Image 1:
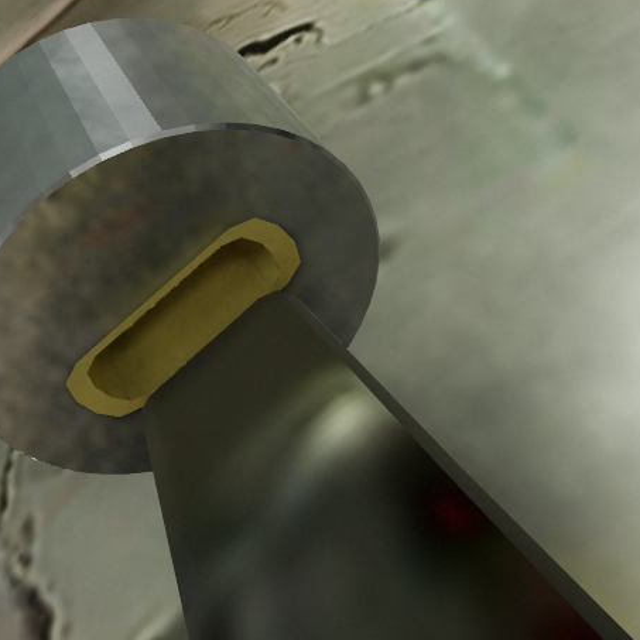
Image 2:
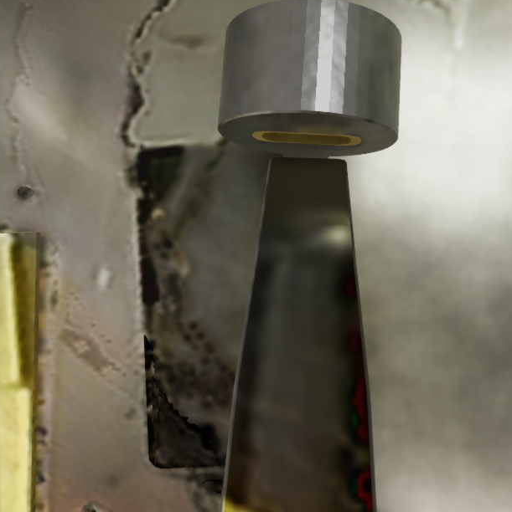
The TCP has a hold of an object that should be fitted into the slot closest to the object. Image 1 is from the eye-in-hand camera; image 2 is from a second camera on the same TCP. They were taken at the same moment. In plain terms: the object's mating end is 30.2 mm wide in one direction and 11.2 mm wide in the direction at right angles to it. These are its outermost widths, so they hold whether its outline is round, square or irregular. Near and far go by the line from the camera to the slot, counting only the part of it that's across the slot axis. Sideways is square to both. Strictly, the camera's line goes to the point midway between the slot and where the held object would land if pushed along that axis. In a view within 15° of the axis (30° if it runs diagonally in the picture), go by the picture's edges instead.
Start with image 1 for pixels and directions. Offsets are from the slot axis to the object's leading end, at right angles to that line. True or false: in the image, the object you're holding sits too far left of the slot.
False

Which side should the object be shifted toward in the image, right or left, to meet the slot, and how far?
Left, 2.2 mm

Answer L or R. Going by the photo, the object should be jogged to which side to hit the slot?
L

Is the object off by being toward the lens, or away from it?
Away from the lens, 3.6 mm.

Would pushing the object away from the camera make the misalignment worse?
Yes

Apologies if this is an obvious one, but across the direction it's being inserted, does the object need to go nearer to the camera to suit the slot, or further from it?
nearer

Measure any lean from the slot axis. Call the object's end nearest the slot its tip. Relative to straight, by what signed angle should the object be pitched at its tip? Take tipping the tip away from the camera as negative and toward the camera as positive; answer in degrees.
+9°

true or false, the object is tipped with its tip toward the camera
false

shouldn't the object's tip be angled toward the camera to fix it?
yes
